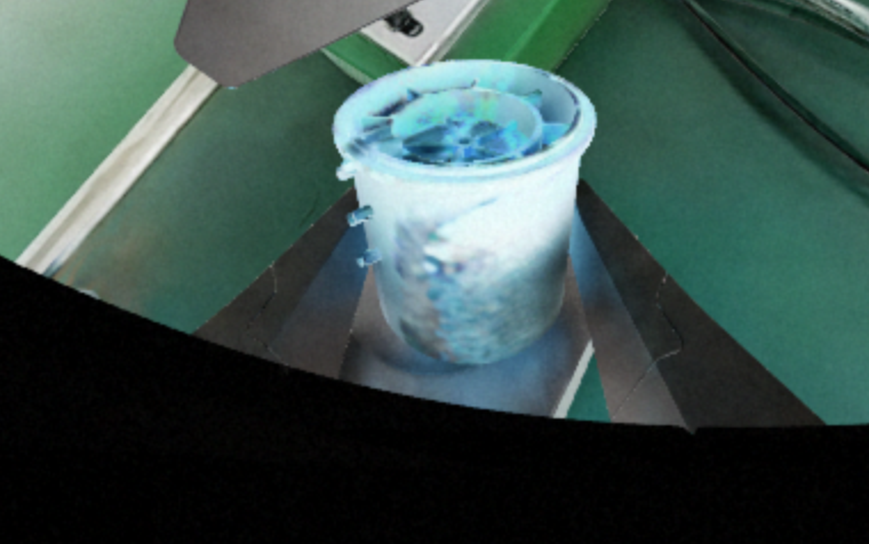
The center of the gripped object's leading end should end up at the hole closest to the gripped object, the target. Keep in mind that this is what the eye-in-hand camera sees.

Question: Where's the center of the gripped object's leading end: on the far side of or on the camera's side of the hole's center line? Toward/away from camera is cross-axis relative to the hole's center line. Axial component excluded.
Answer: camera's side

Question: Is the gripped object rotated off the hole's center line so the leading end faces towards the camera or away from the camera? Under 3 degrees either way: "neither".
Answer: towards

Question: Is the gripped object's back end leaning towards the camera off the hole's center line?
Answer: no

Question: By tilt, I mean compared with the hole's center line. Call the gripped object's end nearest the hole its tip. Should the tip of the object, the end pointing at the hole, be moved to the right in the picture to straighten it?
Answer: No

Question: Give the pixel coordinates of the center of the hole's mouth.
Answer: (435, 274)

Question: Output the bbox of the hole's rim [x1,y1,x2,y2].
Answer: [339, 200, 531, 375]

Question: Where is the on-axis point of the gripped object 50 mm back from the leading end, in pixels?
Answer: (463, 122)

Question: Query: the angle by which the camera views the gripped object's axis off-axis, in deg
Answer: 41 degrees

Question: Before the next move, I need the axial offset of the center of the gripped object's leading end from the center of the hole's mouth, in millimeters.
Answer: 5.4 mm

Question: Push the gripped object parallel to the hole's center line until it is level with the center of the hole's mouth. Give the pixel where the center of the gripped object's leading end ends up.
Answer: (470, 288)
